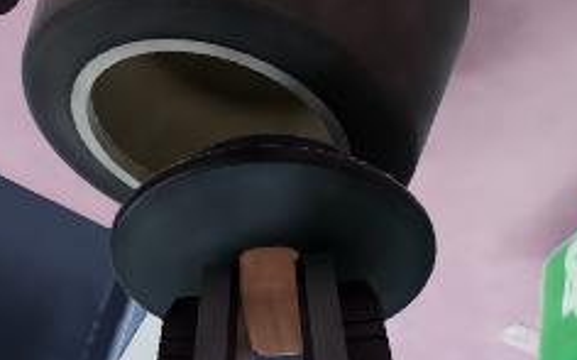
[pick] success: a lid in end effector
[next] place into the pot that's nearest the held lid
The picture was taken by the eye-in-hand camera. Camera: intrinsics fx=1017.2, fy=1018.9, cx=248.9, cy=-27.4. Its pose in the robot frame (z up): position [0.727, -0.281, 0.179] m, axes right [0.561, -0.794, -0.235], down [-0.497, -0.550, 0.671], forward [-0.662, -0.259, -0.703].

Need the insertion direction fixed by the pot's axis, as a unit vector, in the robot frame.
[0.00, 0.00, -1.00]

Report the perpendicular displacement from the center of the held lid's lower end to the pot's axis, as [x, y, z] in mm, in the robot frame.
[-11.8, 12.1, 0.0]

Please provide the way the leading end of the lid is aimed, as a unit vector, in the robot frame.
[-0.17, 0.14, -0.98]

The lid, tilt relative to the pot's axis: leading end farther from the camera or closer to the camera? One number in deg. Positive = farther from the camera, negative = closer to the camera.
5.4

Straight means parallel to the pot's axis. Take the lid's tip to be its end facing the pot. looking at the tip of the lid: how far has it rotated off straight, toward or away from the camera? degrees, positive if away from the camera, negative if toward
+5.4°

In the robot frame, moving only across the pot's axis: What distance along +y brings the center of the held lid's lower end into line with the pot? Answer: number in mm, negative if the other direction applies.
12.1

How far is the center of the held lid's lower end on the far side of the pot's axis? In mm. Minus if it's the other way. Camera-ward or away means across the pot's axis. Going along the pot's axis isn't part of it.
-5.6

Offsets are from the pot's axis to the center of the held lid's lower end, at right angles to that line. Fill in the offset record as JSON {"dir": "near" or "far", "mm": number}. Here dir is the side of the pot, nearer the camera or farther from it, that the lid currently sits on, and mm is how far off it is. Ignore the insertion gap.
{"dir": "near", "mm": 5.6}
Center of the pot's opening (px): (208, 140)
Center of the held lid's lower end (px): (272, 203)
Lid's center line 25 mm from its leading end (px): (271, 320)
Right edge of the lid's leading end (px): (376, 218)
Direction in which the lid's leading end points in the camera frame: [0.02, -0.65, 0.76]
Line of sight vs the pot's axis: 54.9°
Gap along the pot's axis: 13.8 mm
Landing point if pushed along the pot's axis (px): (287, 147)
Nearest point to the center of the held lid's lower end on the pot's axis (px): (190, 194)
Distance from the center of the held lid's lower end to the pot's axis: 16.9 mm
